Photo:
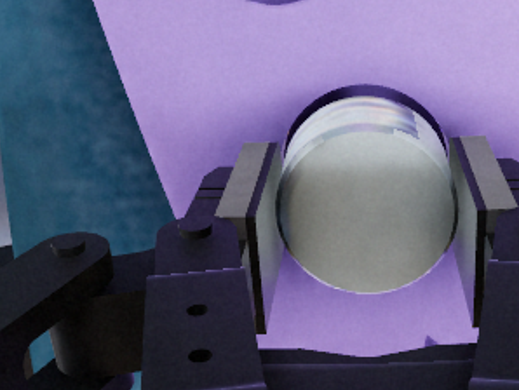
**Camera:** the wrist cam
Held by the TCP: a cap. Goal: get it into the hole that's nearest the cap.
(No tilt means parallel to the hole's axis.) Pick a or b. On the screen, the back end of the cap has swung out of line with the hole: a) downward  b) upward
a
